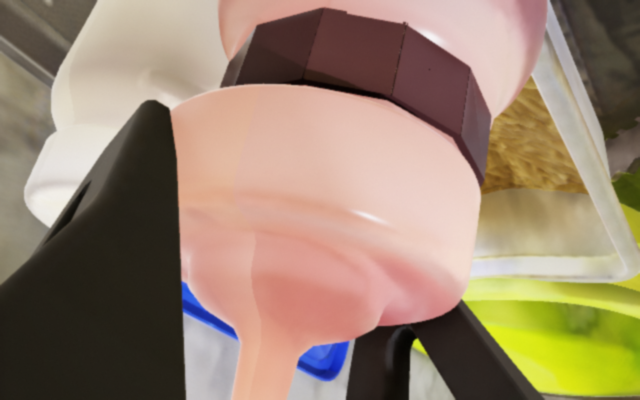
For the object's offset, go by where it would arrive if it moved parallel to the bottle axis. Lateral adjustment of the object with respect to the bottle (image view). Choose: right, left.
Right

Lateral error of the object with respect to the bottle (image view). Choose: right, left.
Left

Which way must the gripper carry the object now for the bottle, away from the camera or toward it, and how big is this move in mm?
Away from the camera, 3.2 mm.

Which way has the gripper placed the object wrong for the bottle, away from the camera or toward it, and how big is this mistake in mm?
Toward the camera, 3.2 mm.

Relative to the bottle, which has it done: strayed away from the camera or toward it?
toward
